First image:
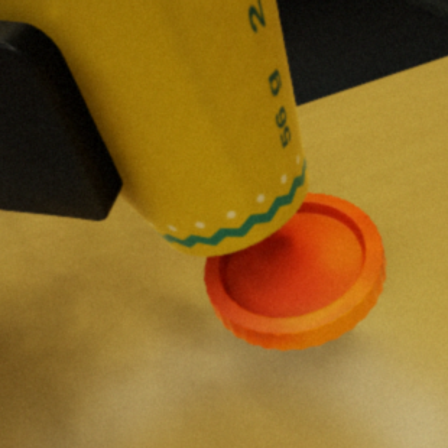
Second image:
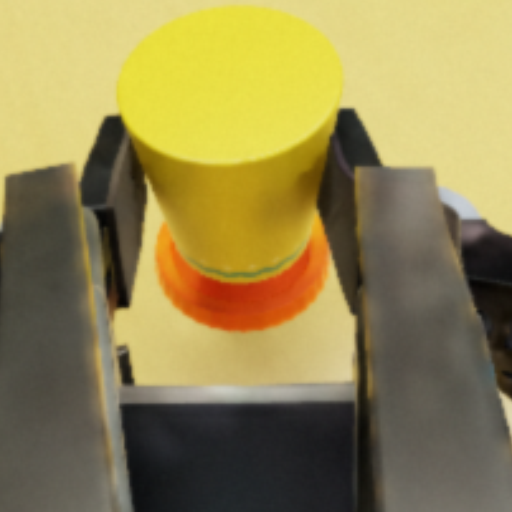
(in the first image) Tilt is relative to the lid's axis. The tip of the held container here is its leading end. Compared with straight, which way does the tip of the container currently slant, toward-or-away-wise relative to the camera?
Toward the camera
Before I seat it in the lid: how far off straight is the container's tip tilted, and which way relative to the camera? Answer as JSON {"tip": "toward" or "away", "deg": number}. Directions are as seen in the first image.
{"tip": "toward", "deg": 4}
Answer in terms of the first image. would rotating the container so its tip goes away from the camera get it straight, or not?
yes
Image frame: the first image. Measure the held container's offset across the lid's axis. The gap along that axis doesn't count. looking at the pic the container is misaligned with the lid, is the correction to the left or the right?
to the right
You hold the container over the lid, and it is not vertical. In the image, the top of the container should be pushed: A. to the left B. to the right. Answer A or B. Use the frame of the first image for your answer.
B
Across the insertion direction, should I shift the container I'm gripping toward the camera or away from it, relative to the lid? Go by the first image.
I should shift it toward the camera.
